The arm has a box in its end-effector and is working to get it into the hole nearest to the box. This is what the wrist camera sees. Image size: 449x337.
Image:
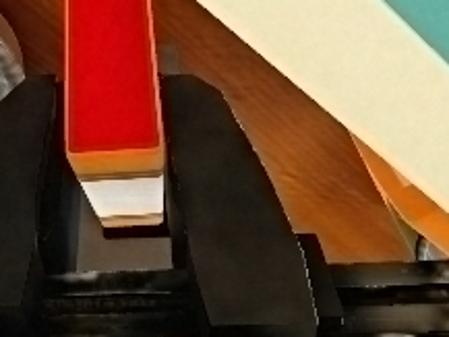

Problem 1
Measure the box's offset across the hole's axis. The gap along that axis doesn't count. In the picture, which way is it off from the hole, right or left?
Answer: left
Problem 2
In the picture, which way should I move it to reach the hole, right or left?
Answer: right
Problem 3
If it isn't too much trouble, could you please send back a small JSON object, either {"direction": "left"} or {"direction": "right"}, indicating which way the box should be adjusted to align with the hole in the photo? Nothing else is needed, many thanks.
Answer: {"direction": "right"}
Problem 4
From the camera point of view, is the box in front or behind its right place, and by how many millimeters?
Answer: Behind, 2 mm
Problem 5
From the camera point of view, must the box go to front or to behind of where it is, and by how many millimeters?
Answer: To front, 2 mm
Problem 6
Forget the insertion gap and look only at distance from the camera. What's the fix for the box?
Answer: Move it toward the camera.
